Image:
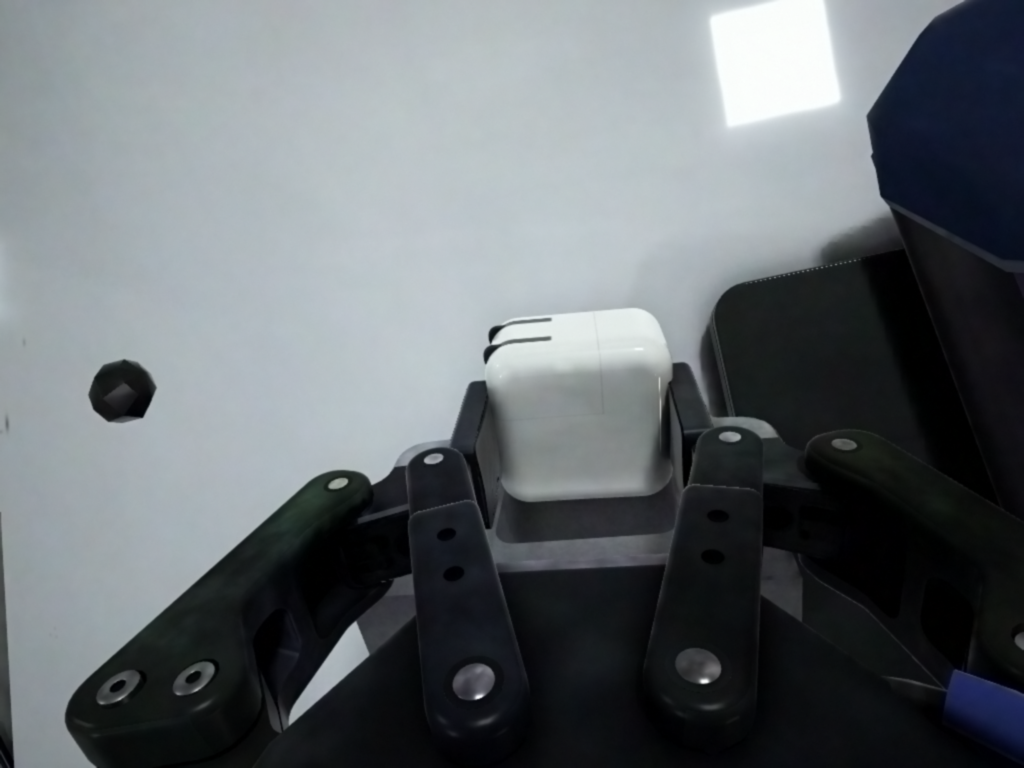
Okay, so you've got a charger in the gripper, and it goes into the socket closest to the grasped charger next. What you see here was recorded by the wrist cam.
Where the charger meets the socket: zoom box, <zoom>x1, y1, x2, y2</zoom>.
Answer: <zoom>360, 250, 730, 620</zoom>
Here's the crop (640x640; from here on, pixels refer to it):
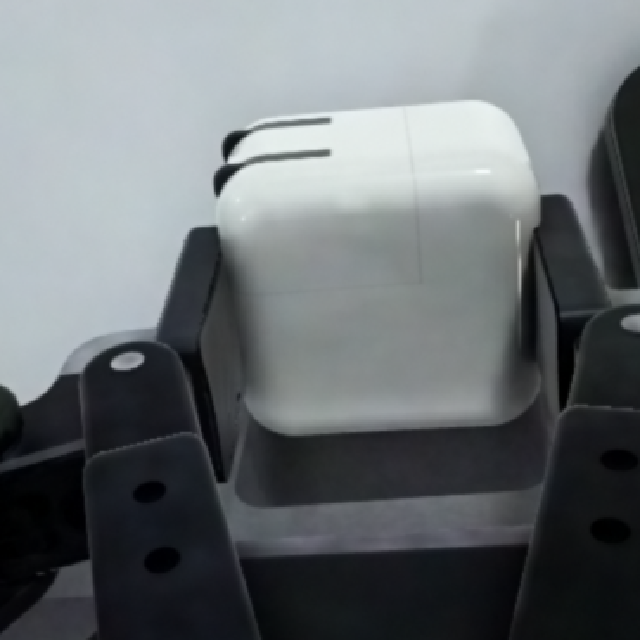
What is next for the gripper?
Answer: Swing the charger's tail end 4° left, pivoting on its leading end. Turn it 3° clockwise, as seen from its tail end. Move the charger 1.1 mm left and 9.1 mm closer to the camera. Then guide it straight in.
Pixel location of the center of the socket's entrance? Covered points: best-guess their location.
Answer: (390, 433)
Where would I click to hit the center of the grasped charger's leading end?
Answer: (390, 390)
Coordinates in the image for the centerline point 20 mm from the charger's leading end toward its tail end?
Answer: (382, 283)
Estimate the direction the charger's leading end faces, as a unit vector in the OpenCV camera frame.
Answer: [0.12, 0.89, 0.45]
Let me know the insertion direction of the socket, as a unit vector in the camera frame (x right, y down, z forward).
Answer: [0.19, 0.89, 0.42]
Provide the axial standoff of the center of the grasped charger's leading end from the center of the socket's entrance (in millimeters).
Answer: 1.8
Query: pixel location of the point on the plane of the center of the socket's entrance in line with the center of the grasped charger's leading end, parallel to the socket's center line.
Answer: (391, 399)
